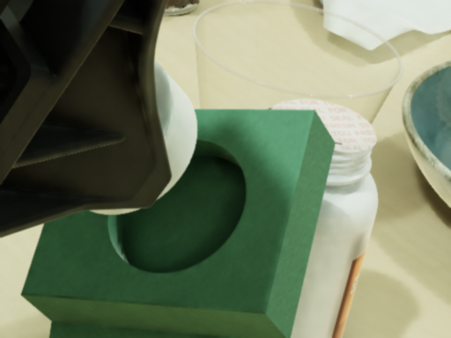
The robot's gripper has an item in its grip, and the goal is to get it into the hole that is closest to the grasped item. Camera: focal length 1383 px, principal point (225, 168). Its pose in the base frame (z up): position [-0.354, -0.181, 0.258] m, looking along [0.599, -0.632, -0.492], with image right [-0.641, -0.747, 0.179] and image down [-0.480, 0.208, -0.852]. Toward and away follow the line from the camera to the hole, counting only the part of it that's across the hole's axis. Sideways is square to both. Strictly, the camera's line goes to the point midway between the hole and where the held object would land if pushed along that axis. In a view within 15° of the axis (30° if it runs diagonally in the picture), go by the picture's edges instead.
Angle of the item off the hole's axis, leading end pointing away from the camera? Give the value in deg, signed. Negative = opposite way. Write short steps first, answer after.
Leading end at (126, 144)
10 mm back along its center line: (111, 128)
If it were straight, that would be at (111, 126)
The difference has a component of 1.7 px nearer to the camera
At about 2.65 px/mm, that's 1.7 / 2.65 = 0.6 mm
Its back end leans asin(0.6 / 10) = 3° that way, so its leading end points further from the camera
Answer: 3

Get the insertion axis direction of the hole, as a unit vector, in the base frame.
[0.00, -0.68, -0.74]

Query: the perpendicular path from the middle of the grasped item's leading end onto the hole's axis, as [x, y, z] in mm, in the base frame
[-0.3, 0.5, -0.5]

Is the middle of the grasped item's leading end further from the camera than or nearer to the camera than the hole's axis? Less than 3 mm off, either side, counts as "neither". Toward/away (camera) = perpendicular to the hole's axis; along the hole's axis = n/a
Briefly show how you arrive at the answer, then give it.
Leading end at (126, 144), hole at (175, 204)
Gap along the axis ≈ 35.9 mm
Pushed straight in, it lands at (176, 202)
Its miss has a component of 0.9 px further from the camera
Scale that way ≈ 2.57 px/mm
Offset = 0.9 / 2.57 = 0.4 mm
Answer: neither

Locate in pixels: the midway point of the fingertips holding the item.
(122, 132)

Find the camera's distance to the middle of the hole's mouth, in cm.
42.4 cm

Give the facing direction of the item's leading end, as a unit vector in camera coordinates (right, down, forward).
[0.37, 0.42, 0.83]

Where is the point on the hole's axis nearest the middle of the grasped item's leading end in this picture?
(125, 146)

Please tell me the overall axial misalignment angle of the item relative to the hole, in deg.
4
